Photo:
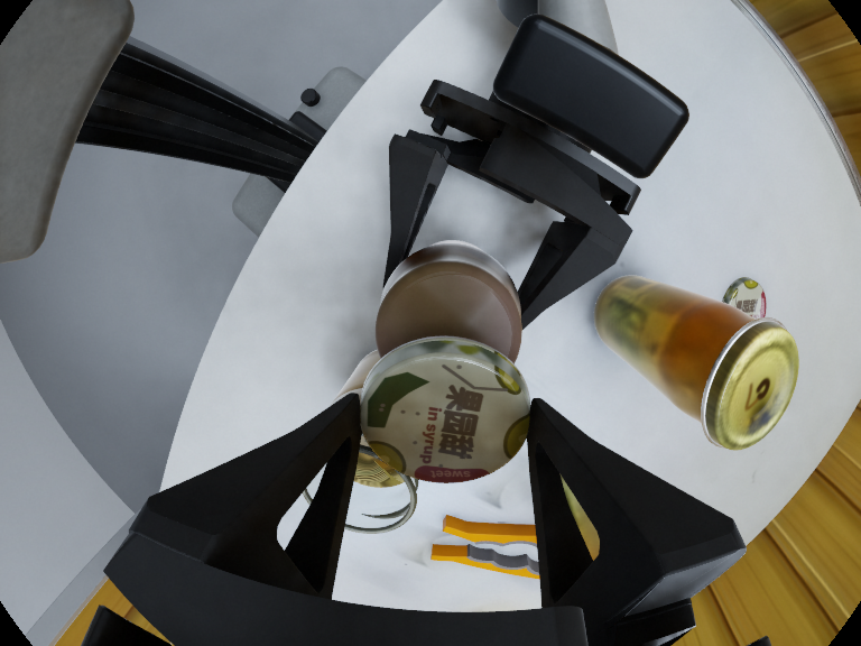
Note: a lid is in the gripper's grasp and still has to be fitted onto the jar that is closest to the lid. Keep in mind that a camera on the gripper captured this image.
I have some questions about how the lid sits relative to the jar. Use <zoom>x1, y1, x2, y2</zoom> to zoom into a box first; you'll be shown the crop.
<zoom>210, 210, 570, 570</zoom>
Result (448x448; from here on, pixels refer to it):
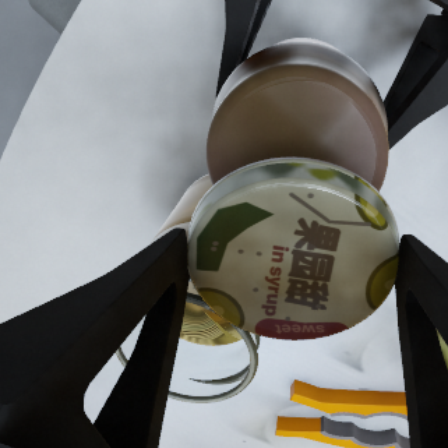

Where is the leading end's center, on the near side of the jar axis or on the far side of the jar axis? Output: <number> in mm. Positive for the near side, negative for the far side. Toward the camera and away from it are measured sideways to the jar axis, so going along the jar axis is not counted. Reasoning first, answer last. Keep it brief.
Leading end at (293, 250), jar at (296, 161)
Gap along the axis ≈ 8.4 mm
Pushed straight on, it lands at (294, 236)
Its miss has a component of 74.9 px to the far side
Scale that way ≈ 3.23 px/mm
Offset = 74.9 / 3.23 = 23.2 mm
So: -23.2

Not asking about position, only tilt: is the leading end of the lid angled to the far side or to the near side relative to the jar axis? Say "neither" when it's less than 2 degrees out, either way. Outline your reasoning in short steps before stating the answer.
If it were straight, the lid would be seen about 29° from end-on
It's seen about 38° from end-on
Its rear end leans 38 - 29 = 9° to the far side, so its leading end points to the near side
So: near side

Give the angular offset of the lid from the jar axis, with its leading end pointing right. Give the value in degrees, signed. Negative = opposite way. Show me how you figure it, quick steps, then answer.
Leading end at (293, 250)
10 mm back along its center line: (292, 273)
If it were straight, that would be at (292, 269)
The difference has a component of 0.6 px right
At about 3.88 px/mm, that's 0.6 / 3.88 = 0.2 mm
Its rear end leans asin(0.2 / 10) = 1° that way, so its leading end points left
So: -1

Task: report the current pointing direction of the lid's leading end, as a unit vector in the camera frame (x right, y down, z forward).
[0.06, -0.40, 0.91]

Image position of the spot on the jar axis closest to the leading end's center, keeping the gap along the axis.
(295, 171)

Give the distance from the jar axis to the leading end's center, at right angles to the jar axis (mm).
23.2 mm
